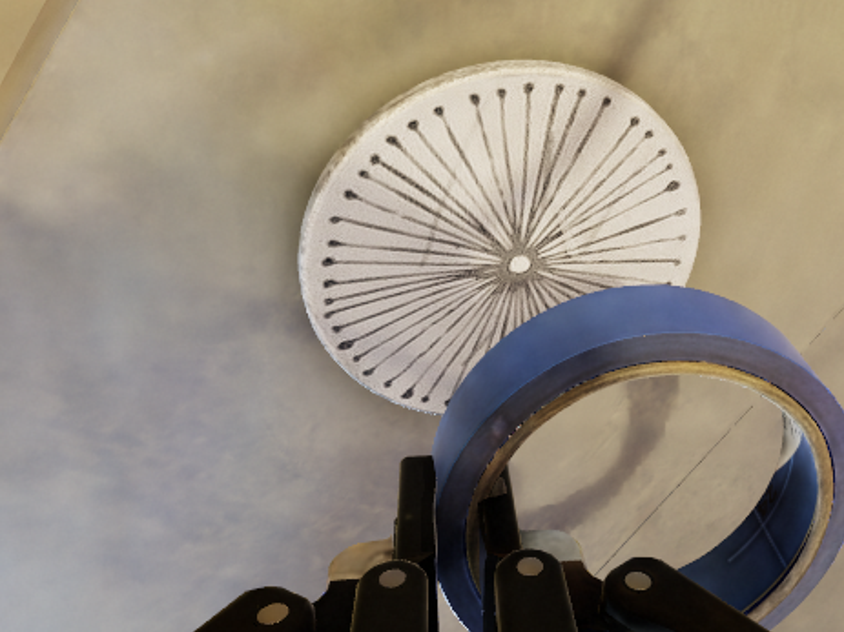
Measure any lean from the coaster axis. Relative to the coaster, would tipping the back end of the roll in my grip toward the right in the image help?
Yes
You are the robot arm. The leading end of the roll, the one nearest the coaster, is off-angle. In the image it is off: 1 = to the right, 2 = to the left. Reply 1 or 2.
1
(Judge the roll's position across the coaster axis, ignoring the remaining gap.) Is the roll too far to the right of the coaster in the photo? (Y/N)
Y
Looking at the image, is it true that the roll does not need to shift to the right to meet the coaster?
Yes
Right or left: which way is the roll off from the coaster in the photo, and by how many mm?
Right, 3.2 mm
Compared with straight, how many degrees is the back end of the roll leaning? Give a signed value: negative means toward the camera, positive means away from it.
-14°
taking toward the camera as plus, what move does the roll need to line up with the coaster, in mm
+30.5 mm
